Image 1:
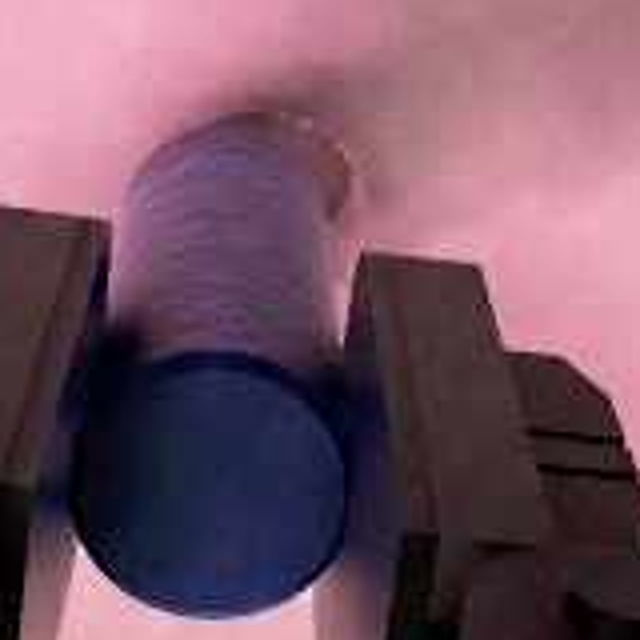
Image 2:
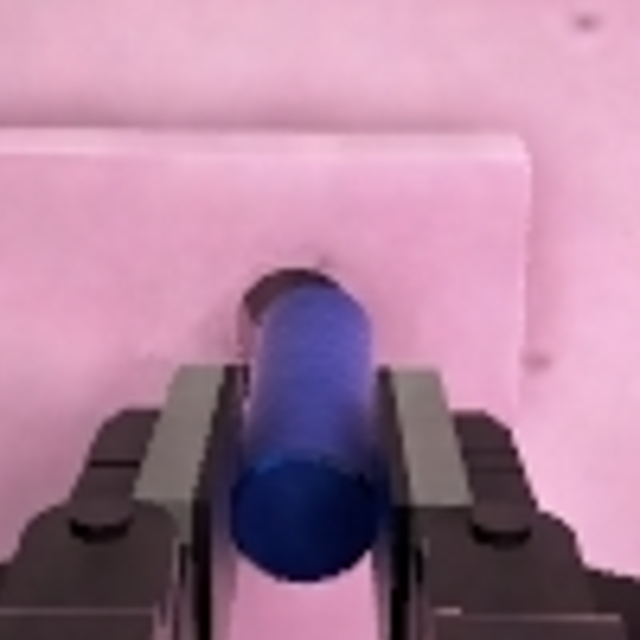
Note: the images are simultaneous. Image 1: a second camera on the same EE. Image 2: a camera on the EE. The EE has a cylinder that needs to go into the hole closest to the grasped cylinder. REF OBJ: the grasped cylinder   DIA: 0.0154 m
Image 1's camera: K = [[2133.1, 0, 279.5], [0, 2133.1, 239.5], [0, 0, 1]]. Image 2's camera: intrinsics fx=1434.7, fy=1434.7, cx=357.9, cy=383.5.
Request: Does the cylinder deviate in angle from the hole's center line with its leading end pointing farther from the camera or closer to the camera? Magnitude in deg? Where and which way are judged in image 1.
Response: Farther, 2.1 degrees
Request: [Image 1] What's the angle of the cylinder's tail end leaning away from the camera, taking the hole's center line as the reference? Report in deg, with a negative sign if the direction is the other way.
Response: -2.1
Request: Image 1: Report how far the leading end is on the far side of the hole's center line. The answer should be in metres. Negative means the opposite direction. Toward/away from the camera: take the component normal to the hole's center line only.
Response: -0.0004
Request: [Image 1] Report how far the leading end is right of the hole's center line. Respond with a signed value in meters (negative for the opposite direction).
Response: -0.0027
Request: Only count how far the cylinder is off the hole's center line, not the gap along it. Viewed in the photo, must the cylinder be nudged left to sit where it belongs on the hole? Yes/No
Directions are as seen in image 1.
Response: No
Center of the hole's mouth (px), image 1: (258, 216)
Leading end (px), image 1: (221, 225)
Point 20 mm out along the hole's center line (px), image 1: (258, 310)
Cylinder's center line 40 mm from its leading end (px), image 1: (215, 429)
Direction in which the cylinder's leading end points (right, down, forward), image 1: [-0.02, -0.29, 0.96]
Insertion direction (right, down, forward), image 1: [-0.01, -0.33, 0.94]
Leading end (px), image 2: (315, 337)
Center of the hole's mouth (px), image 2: (296, 327)
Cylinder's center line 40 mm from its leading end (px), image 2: (306, 480)
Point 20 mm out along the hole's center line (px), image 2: (289, 382)
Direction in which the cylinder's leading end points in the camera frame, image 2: [0.00, -0.41, 0.91]
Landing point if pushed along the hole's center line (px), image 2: (316, 328)
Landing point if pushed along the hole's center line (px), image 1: (222, 209)
